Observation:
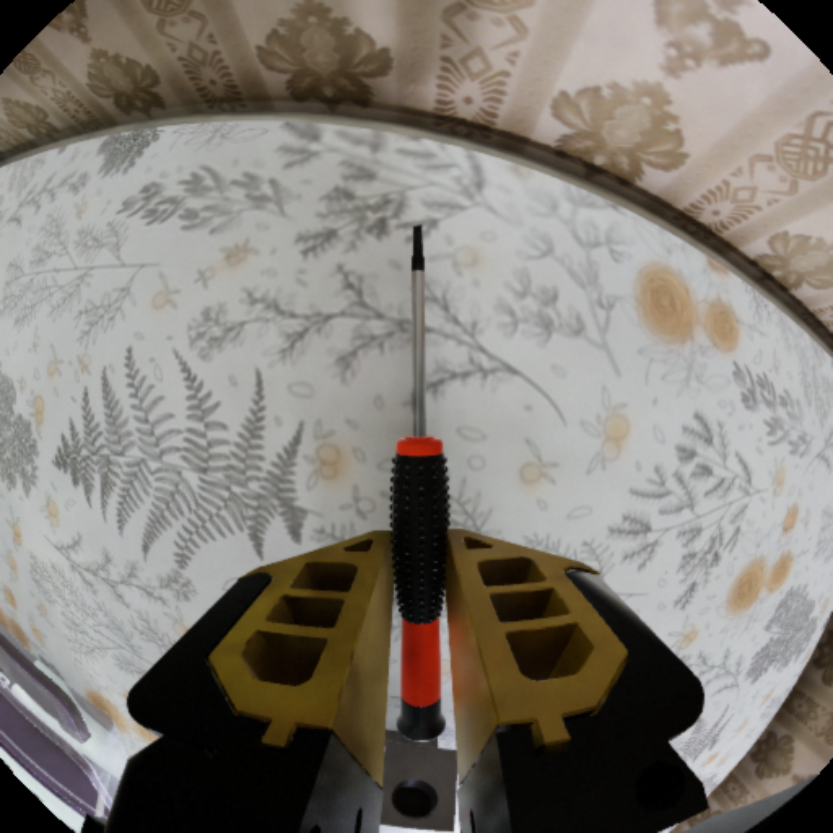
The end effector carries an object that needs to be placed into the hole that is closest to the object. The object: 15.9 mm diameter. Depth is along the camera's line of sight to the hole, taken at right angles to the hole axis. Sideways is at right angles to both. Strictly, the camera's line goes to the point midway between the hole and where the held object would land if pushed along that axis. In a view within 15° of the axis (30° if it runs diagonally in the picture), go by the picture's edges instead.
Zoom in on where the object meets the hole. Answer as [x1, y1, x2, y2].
[280, 563, 550, 833]
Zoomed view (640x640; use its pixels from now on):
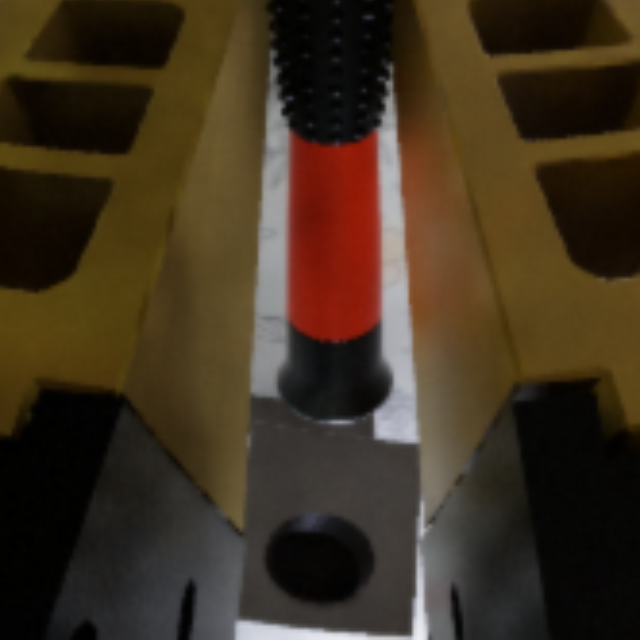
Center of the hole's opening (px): (320, 558)
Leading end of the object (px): (334, 385)
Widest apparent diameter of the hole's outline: 111 px
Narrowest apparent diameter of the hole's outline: 89 px
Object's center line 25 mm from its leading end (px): (334, 267)
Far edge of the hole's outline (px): (343, 518)
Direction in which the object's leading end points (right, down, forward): [0.01, 1.00, 0.07]
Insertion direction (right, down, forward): [-0.18, 0.95, 0.27]
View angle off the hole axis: 18°
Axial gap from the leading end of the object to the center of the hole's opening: 36.5 mm
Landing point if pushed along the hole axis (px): (293, 470)
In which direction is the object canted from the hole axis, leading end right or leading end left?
Right
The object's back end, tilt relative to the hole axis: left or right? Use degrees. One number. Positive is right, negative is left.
-15
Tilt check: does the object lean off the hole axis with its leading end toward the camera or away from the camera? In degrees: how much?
6° toward
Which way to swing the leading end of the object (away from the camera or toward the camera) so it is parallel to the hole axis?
Away
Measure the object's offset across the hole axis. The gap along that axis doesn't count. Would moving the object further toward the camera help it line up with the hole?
Yes
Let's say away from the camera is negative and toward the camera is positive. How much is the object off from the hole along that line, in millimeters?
-13.3 mm
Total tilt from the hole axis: 16°
